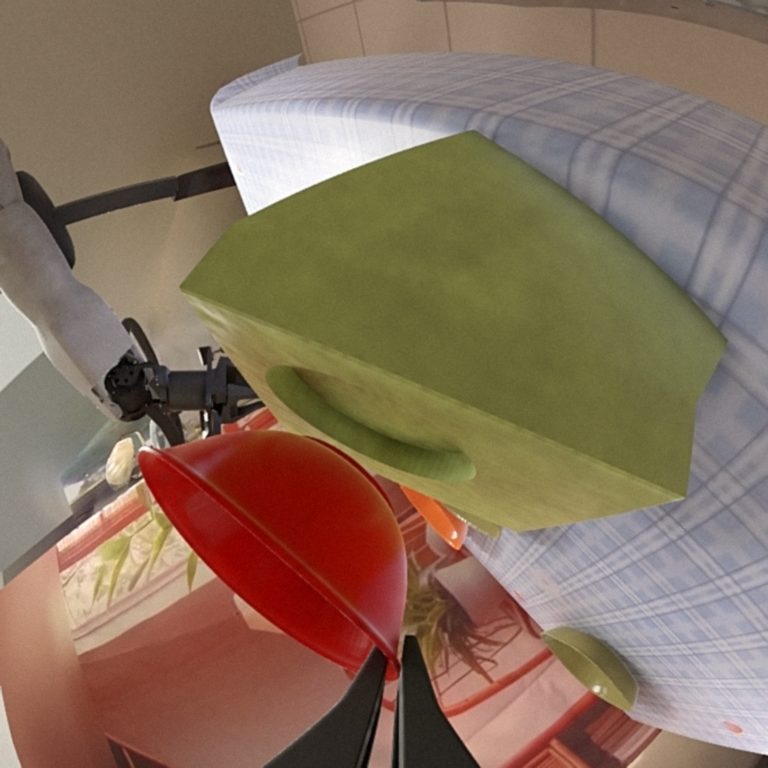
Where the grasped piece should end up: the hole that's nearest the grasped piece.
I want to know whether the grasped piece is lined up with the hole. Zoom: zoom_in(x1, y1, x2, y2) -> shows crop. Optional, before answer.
zoom_in(210, 280, 560, 630)
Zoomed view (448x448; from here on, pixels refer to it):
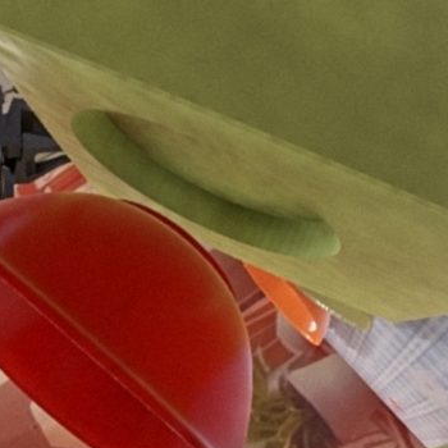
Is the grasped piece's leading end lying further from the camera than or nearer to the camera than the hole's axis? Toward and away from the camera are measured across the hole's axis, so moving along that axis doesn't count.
further
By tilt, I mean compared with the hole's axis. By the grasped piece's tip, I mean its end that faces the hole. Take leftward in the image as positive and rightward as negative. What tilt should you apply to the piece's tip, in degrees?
13°
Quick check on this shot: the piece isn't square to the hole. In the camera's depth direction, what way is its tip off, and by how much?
Away from the camera, 25°
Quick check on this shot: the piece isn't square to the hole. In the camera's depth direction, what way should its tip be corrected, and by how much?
Toward the camera, 25°
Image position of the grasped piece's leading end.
x=158, y=271
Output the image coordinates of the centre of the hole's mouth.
x=199, y=195
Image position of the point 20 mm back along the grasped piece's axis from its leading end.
x=117, y=317
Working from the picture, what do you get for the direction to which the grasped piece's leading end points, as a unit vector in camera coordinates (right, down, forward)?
[0.51, -0.50, 0.70]
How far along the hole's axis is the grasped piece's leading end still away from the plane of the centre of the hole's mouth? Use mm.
22 mm
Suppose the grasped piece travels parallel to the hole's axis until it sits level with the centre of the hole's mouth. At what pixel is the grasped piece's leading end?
x=190, y=208
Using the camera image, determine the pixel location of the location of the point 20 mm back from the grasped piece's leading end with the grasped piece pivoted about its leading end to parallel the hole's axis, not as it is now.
x=129, y=330
